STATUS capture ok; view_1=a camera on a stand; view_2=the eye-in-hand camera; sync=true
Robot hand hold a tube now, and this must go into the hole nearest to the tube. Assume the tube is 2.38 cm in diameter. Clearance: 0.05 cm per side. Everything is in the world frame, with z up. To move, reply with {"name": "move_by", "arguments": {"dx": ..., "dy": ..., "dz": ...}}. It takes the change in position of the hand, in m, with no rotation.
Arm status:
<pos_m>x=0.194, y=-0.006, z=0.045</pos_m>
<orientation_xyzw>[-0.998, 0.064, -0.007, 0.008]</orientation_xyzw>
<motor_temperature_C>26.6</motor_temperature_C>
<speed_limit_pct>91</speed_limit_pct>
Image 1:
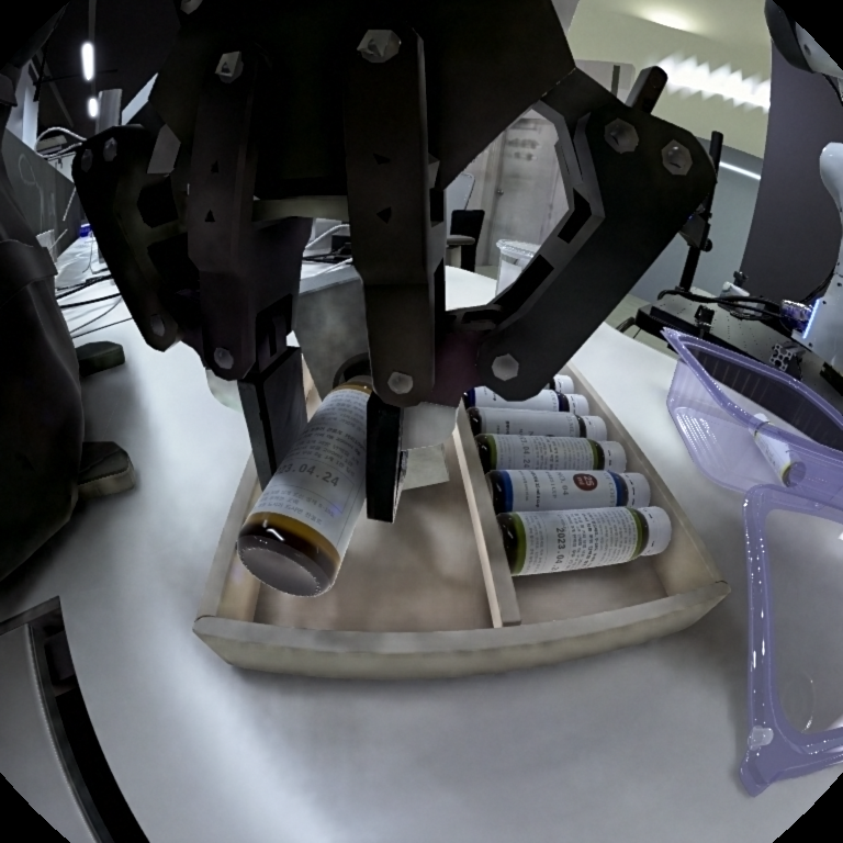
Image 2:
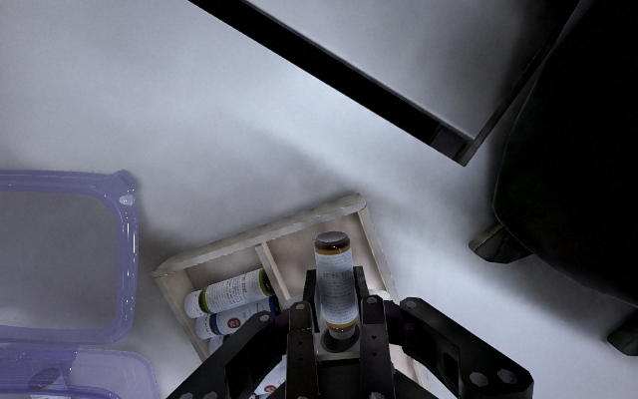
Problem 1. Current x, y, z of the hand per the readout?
x=0.194, y=-0.006, z=0.045
